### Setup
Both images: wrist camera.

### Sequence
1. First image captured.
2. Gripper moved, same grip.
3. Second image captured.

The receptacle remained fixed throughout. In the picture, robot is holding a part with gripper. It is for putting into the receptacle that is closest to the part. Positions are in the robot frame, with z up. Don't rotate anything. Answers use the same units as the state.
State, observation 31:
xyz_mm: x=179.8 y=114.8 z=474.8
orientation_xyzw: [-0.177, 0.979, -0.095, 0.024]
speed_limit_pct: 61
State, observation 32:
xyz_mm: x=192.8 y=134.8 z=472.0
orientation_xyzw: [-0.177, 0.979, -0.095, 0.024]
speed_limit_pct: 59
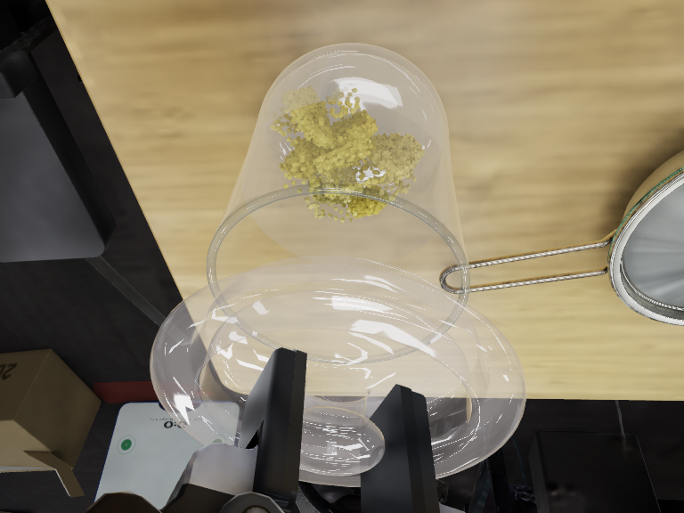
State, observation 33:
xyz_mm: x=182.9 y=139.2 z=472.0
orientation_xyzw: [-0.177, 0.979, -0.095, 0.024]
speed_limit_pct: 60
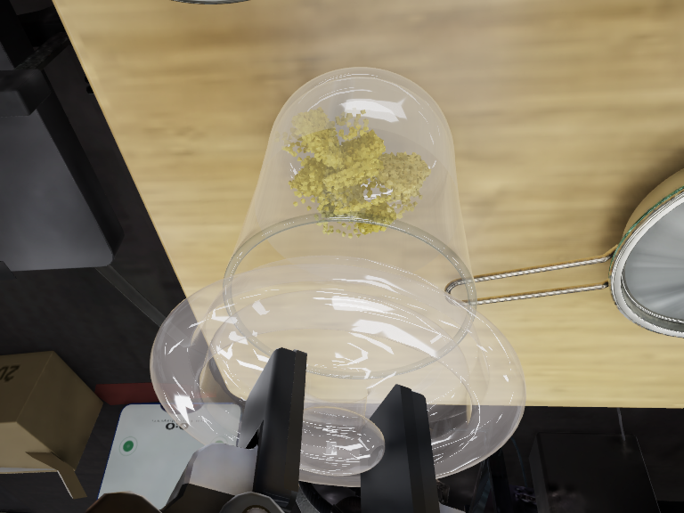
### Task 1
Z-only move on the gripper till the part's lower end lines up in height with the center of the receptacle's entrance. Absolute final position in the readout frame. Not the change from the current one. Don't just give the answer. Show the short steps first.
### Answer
Now at x=182.9 y=139.2 z=472.0
Move by x=0.0 y=0.0 z=-35.7
x: 182.9 + 0.0 = 182.9
y: 139.2 + 0.0 = 139.2
z: 472.0 - 35.7 = 436.3
=> x=182.9 y=139.2 z=436.3
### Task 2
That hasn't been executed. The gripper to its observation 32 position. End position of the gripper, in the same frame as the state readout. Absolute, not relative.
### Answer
x=192.8 y=134.8 z=472.0
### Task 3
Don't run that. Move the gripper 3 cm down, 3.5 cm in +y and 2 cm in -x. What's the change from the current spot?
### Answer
x=-20.0 y=35.0 z=-30.0
